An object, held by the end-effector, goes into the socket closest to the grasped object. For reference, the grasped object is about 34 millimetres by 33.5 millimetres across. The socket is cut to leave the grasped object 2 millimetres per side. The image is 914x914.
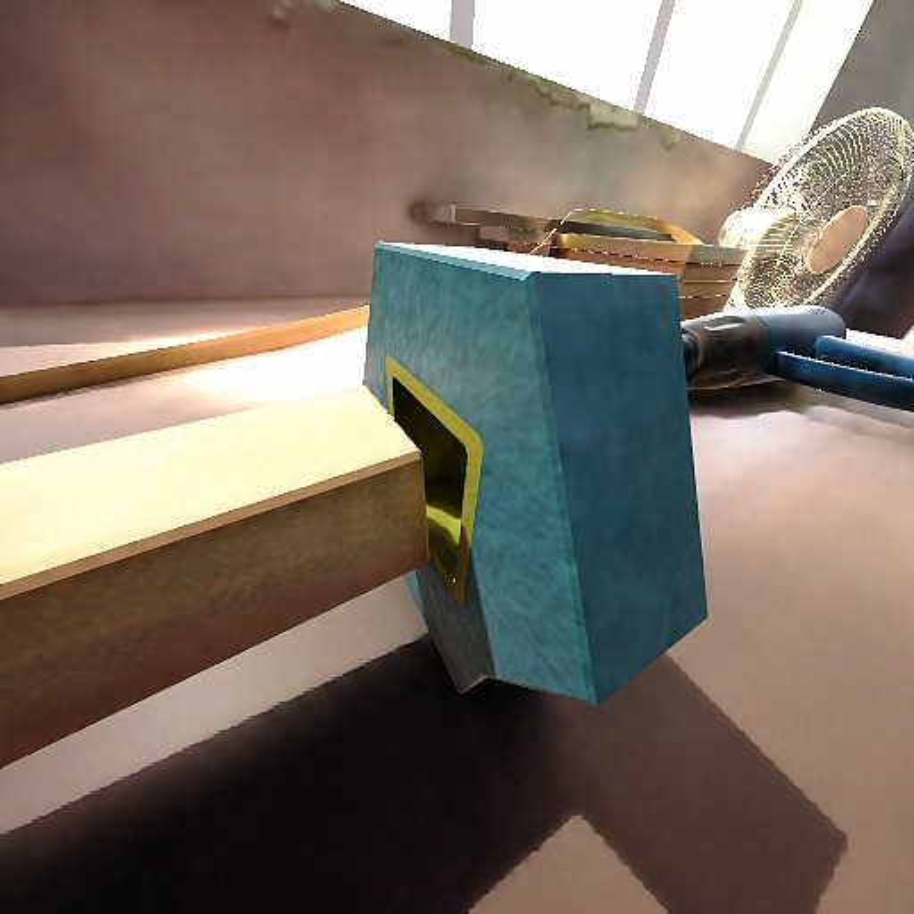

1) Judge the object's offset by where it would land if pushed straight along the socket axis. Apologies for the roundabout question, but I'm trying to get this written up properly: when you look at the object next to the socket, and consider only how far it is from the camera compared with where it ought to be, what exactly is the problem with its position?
It's too far from the camera

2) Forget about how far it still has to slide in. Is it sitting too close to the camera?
No

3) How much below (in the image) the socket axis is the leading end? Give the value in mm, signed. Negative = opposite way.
-2

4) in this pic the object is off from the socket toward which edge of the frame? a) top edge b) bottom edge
a

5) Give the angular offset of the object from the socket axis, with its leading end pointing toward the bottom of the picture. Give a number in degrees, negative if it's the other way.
-4

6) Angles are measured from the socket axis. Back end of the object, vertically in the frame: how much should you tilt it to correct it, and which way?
4°, up

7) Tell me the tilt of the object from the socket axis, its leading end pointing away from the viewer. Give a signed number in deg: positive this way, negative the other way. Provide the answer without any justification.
-2

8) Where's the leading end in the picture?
x=397, y=472

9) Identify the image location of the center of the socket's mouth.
x=422, y=476

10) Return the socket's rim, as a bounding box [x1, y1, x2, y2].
[391, 373, 468, 585]

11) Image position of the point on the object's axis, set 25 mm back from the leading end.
x=289, y=509

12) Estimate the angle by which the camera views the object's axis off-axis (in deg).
76°

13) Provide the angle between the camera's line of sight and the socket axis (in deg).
71°

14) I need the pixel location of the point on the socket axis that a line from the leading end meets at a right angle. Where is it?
x=404, y=480

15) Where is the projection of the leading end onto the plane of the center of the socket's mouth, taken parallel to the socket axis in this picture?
x=414, y=468
